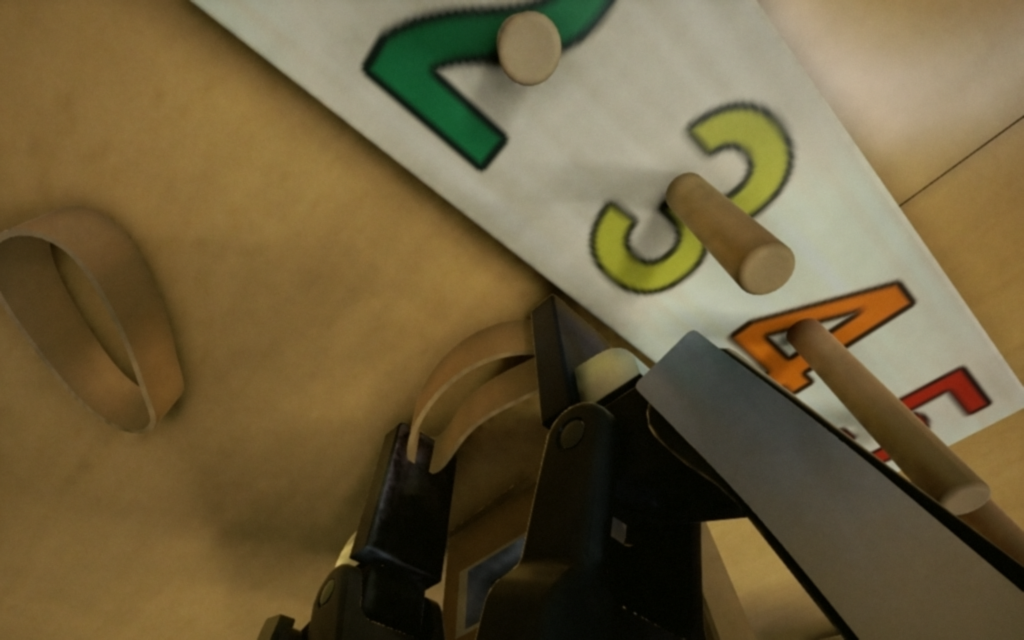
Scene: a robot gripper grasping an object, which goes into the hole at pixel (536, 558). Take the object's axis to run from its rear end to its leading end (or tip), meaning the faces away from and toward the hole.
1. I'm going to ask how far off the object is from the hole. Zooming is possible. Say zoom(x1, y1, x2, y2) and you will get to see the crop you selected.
zoom(350, 130, 860, 640)
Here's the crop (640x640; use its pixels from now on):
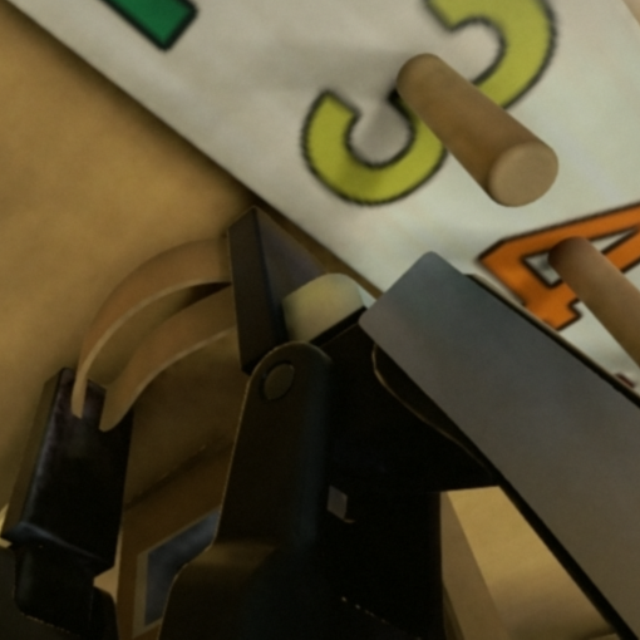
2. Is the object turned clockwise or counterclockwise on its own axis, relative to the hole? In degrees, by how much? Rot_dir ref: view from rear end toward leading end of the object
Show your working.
Across its leading end, its midline runs from (106, 411) to (280, 279)
Matched to the hole, that would run from (106, 412) to (280, 279)
So it's rolled about 0°
=> 0 degrees
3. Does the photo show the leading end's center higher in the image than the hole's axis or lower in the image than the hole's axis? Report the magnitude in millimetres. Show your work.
Leading end at (186, 351), hole at (234, 538)
Gap along the axis ≈ 34.4 mm
Pushed straight in, it lands at (291, 423)
Its miss has a component of 128.5 px toward the top of the picture
Scale that way ≈ 4.59 px/mm
Offset = 128.5 / 4.59 = 28.0 mm
=> 28.0 mm higher
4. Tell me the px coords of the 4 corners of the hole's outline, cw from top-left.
(148, 552), (329, 443), (348, 518), (144, 627)
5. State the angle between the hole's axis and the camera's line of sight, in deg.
49
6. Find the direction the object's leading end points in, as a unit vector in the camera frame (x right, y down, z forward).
[0.71, 0.57, 0.41]
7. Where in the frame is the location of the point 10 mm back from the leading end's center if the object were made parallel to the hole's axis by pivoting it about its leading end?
(150, 327)
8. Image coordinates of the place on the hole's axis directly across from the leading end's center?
(113, 475)
